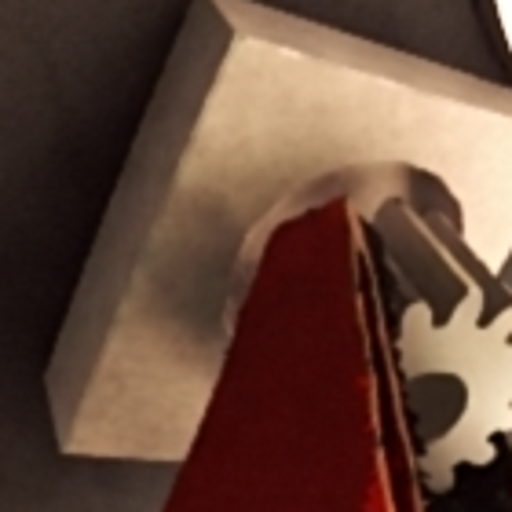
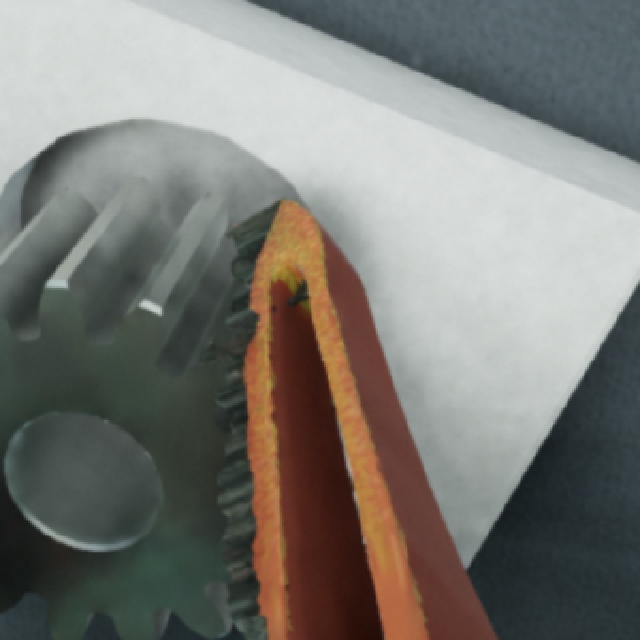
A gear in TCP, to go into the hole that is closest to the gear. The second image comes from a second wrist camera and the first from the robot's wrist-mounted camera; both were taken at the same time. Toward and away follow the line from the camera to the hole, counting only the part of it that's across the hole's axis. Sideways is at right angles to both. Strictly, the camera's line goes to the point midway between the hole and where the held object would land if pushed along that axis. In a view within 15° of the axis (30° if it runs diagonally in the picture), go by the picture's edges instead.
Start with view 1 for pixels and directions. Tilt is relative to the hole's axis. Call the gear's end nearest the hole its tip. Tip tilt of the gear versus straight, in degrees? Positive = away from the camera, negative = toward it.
+4°
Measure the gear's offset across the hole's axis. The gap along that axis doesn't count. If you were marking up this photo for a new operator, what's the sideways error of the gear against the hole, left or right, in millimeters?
Left, 3.6 mm
